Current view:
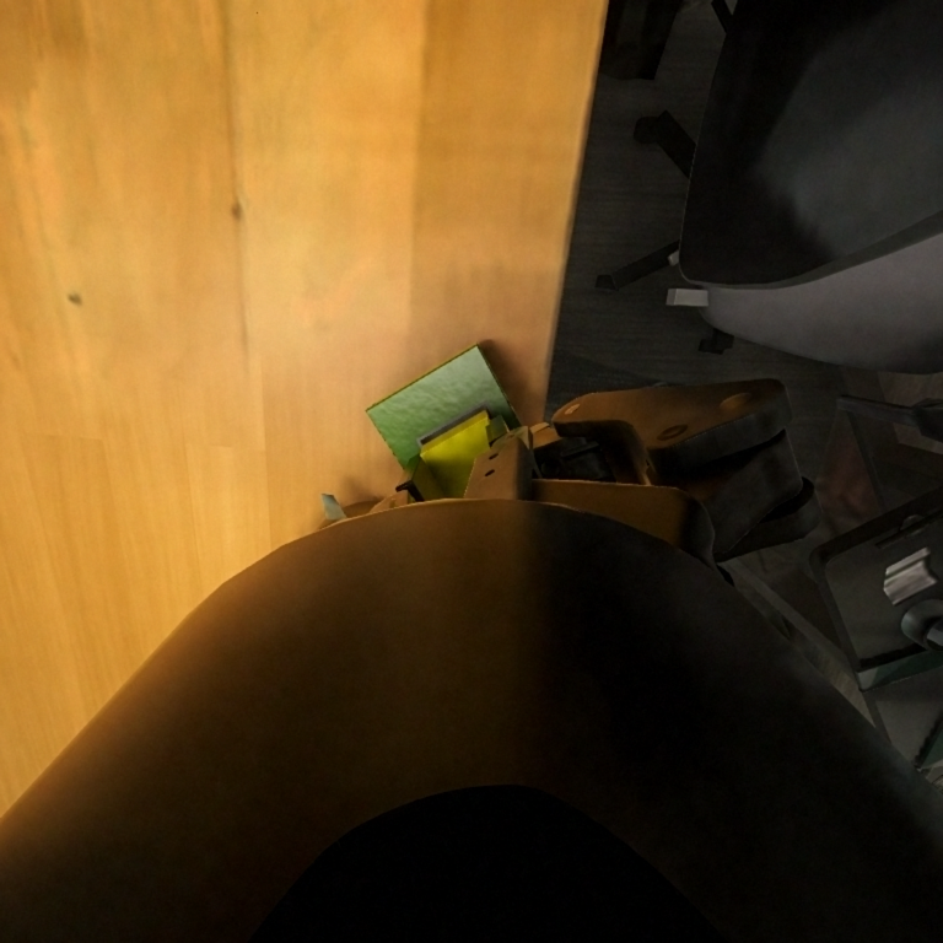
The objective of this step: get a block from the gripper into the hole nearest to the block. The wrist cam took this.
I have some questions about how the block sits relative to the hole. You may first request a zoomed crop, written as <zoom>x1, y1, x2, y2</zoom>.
<zoom>390, 360, 590, 560</zoom>
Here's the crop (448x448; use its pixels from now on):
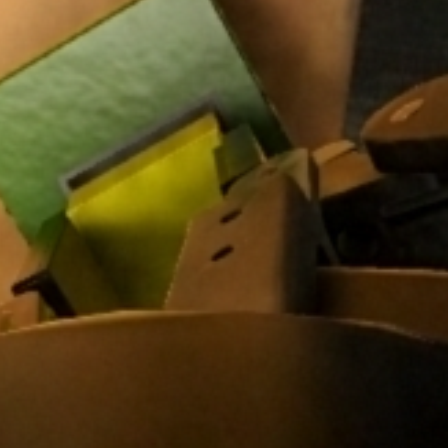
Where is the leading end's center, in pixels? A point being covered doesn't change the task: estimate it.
x=172, y=214
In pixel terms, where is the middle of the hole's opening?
x=172, y=208
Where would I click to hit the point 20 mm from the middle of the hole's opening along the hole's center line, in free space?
x=170, y=240
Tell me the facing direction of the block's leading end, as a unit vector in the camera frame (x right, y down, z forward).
[-0.02, -0.34, 0.94]
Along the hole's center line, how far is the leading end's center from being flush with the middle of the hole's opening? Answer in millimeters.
5.7 mm
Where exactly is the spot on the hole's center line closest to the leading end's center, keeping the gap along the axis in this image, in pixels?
x=171, y=217
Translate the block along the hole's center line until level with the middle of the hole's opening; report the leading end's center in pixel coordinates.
x=173, y=205
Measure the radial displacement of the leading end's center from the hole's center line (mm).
0.6
